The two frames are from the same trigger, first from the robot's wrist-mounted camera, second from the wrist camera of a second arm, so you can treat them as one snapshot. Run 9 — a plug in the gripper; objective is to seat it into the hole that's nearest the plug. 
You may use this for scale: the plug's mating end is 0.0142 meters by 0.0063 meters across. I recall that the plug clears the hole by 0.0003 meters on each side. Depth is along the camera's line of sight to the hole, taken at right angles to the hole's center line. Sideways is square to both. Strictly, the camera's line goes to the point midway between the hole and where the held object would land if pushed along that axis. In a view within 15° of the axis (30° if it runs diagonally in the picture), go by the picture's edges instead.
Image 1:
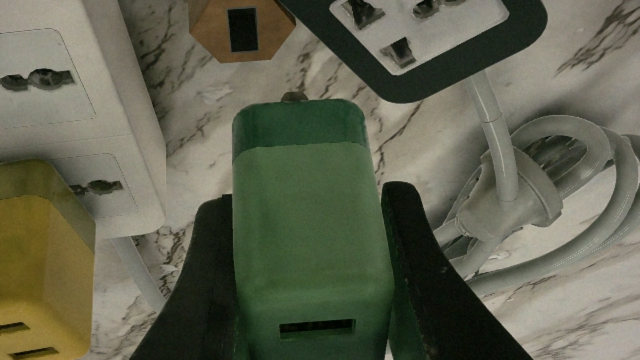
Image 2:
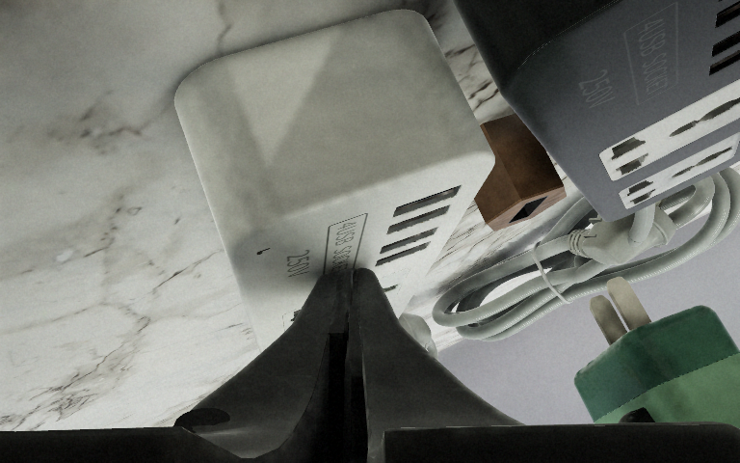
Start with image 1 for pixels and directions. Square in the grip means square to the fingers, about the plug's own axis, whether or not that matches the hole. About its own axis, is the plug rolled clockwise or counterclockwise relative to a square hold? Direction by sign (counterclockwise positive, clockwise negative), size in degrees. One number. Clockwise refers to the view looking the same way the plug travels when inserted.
-1
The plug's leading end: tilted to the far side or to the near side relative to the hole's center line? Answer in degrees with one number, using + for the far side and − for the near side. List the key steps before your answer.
Leading end at (294, 113)
50 mm back along its center line: (311, 298)
If it were straight, that would be at (321, 314)
The difference has a component of 14.7 px to the near side
At about 2.12 px/mm, that's 14.7 / 2.12 = 6.9 mm
Its back end leans asin(6.9 / 50) = 8° that way, so its leading end points to the far side
Answer: +8
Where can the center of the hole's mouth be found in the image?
(243, 30)
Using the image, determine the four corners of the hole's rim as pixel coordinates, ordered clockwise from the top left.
(227, 9), (255, 7), (258, 50), (231, 52)
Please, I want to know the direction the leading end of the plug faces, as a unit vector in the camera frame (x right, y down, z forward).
[-0.09, -0.75, 0.66]
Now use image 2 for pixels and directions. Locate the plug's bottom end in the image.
(603, 288)
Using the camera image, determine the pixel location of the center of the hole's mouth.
(527, 210)
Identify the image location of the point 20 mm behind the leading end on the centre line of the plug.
(641, 354)
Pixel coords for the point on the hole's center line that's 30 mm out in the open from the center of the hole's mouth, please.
(576, 307)
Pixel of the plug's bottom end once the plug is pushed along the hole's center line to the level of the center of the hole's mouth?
(557, 199)
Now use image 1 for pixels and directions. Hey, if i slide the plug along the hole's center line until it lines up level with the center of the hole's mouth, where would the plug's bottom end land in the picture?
(282, 26)
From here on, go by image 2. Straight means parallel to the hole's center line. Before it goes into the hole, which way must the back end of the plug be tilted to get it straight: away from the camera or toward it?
The back end must be tilted 8° away from the camera.
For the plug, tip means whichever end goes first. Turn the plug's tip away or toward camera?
toward
